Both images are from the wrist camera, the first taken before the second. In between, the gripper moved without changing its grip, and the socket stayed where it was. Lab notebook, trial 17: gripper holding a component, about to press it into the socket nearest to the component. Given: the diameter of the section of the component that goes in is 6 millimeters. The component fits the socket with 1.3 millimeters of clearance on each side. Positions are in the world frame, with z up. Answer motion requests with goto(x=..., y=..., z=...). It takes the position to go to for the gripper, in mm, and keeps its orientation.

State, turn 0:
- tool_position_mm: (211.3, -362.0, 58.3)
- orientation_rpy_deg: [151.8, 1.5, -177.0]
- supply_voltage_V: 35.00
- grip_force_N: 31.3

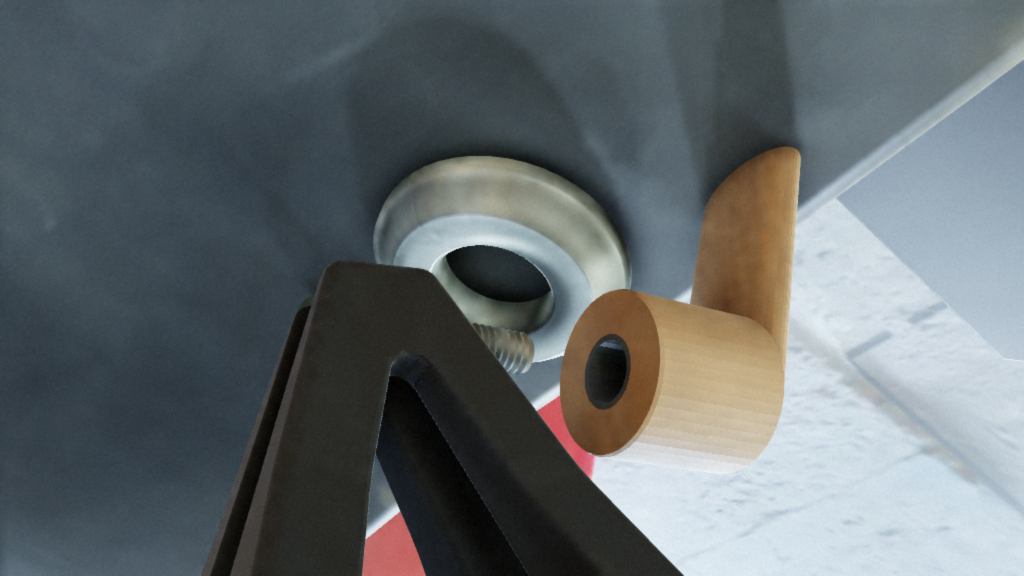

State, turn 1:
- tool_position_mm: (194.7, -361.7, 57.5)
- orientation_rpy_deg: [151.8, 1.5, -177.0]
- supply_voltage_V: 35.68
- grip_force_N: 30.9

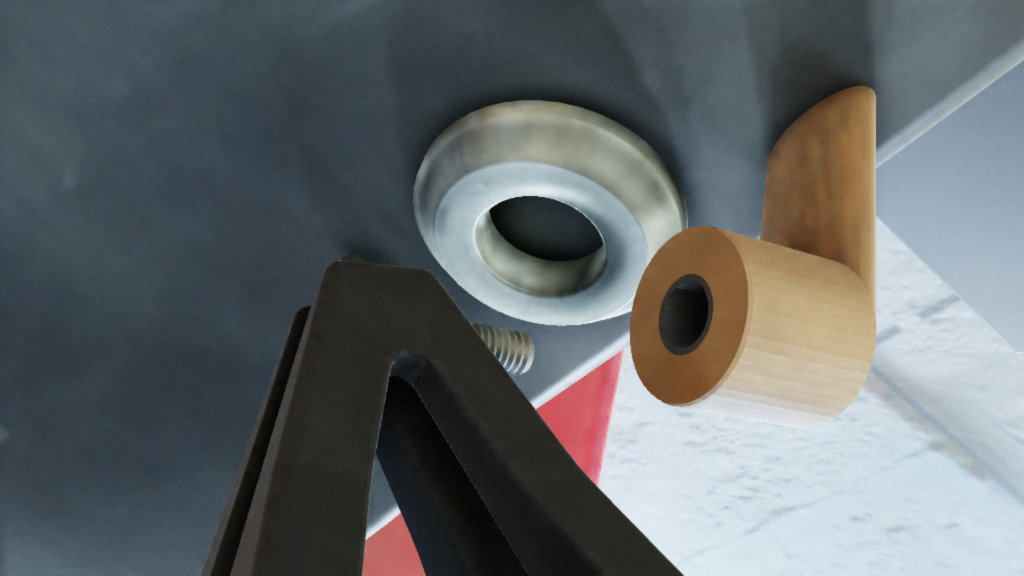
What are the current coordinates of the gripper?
(194.7, -361.7, 57.5)

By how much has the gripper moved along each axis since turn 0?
(-16.6, 0.3, -0.8)
